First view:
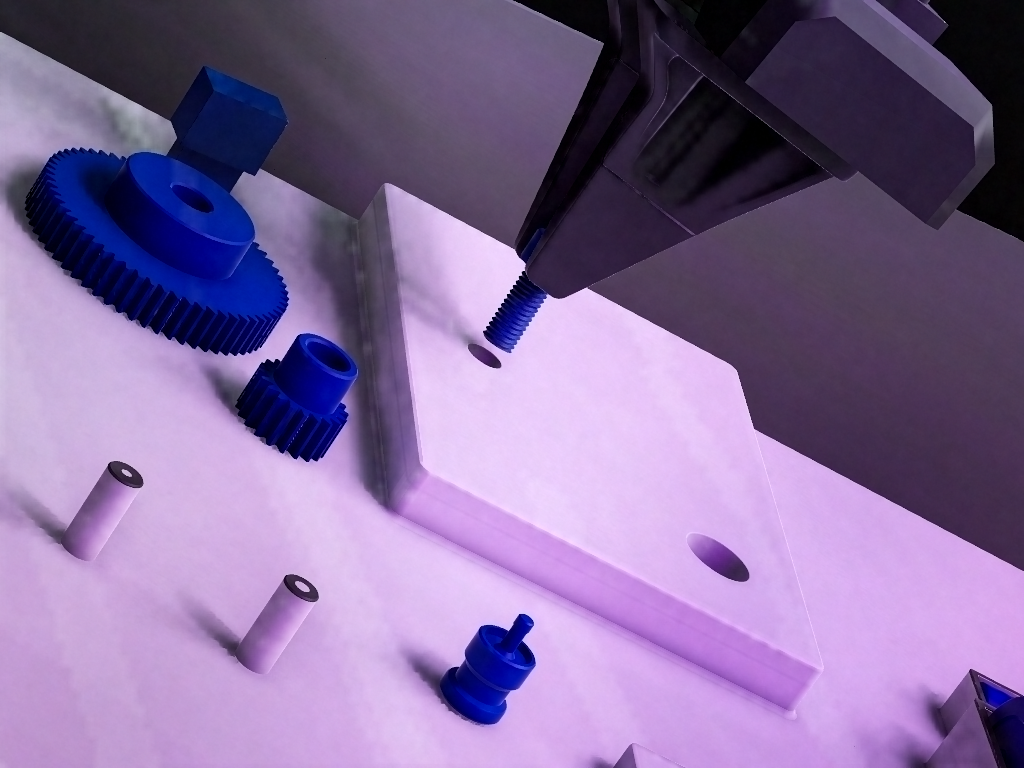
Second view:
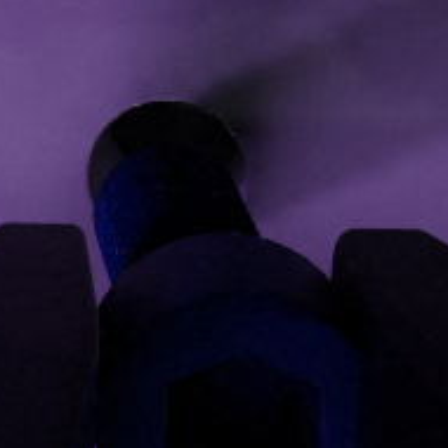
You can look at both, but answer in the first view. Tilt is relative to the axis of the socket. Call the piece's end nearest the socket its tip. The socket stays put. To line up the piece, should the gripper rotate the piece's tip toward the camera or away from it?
Rotate the tip 8° away from the camera.

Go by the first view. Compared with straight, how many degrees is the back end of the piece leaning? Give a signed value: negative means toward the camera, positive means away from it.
+8°

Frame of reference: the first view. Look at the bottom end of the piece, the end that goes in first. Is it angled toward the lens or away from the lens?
toward

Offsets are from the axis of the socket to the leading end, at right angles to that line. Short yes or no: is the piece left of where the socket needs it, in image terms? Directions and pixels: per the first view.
No

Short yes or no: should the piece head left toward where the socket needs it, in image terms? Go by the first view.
Yes
